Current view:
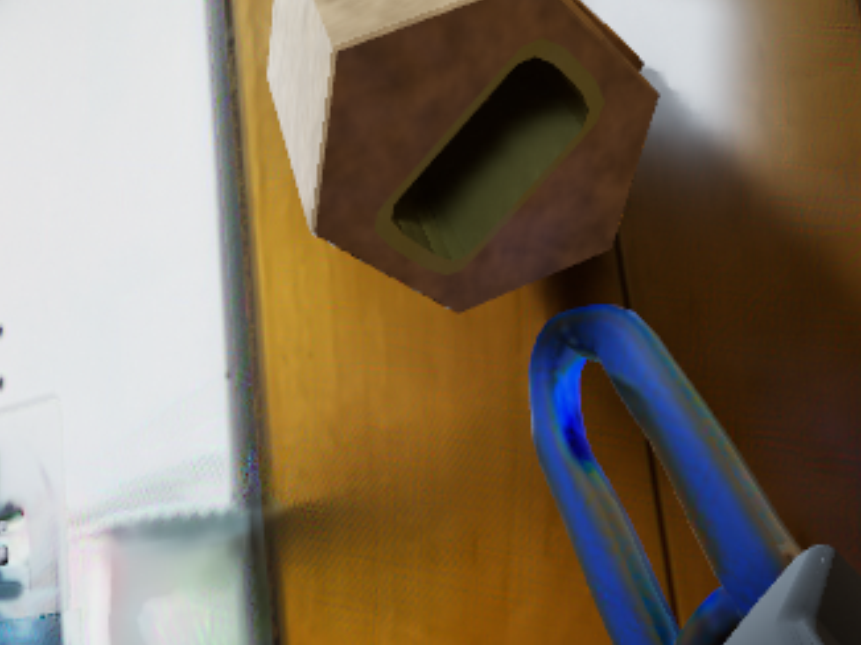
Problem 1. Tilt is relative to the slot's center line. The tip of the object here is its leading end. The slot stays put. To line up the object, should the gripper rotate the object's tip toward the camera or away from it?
Rotate the tip 13° away from the camera.
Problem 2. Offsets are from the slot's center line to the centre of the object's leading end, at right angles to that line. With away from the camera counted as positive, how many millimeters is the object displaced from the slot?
19.3 mm
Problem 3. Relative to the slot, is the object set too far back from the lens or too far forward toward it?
Too far back from the lens, 19.3 mm.
